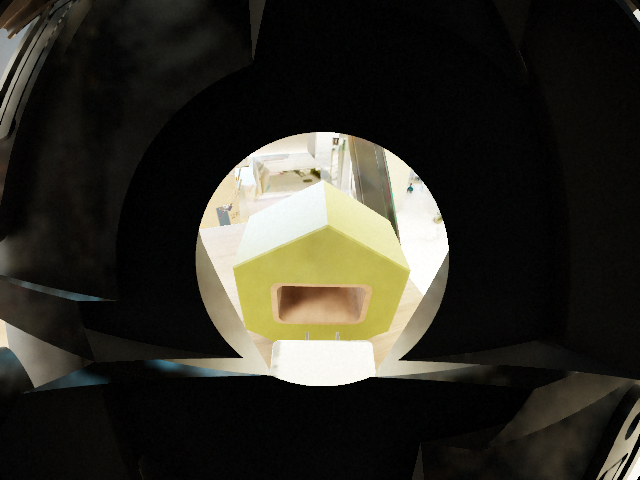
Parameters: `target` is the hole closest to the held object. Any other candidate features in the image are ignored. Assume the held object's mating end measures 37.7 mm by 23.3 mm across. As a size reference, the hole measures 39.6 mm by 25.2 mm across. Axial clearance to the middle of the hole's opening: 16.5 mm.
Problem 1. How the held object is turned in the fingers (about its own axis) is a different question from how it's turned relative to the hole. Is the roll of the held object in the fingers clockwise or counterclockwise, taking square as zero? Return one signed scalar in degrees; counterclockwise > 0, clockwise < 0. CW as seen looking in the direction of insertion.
-1

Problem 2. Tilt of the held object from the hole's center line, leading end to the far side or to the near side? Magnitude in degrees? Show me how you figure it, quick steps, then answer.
Leading end at (322, 335)
20 mm back along its center line: (322, 378)
If it were straight, that would be at (323, 377)
The difference has a component of 1.4 px to the far side
At about 1.1 px/mm, that's 1.4 / 1.1 = 1.3 mm
Its rear end leans asin(1.3 / 20) = 4° that way, so its leading end points to the near side
So: near side, 4 degrees

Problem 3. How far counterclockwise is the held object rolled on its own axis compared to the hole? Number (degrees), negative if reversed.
2
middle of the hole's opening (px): (320, 305)
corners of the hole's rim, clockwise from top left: (276, 285), (367, 287), (358, 322), (278, 321)
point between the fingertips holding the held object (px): (319, 392)
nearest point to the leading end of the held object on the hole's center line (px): (321, 335)
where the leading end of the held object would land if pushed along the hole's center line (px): (320, 306)
